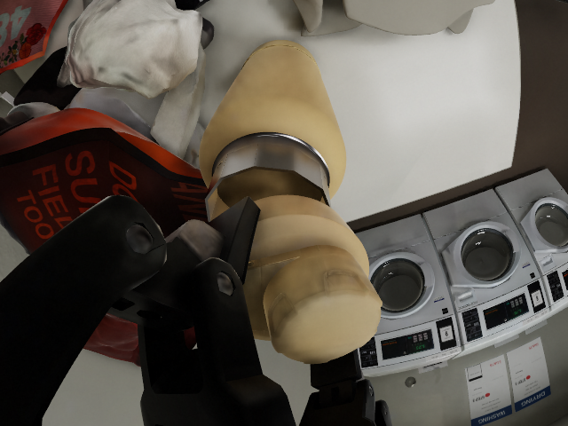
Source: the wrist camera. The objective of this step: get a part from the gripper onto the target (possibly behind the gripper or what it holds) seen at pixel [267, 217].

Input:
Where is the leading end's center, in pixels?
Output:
(282, 263)
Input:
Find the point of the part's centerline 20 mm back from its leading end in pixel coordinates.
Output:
(289, 291)
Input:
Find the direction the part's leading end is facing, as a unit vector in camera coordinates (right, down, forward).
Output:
[-0.14, -0.41, 0.90]
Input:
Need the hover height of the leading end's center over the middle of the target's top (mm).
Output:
20.4
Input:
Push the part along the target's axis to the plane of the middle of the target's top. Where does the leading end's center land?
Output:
(283, 229)
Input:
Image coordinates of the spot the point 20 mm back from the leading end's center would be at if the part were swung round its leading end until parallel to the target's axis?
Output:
(281, 303)
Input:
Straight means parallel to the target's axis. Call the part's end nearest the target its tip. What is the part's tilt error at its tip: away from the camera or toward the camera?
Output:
The tip is off by 24° away from the camera.
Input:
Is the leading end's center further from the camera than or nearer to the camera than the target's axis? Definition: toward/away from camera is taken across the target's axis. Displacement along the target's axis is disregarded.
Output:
Further
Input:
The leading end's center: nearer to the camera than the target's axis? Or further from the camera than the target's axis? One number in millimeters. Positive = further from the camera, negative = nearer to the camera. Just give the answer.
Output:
9.0
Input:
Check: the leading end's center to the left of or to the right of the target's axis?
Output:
Right
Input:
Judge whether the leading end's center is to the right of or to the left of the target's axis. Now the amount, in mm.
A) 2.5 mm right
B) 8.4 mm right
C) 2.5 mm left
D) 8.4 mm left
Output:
B
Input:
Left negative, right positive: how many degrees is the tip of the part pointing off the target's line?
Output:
-8°
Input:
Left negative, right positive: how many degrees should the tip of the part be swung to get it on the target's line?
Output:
8°
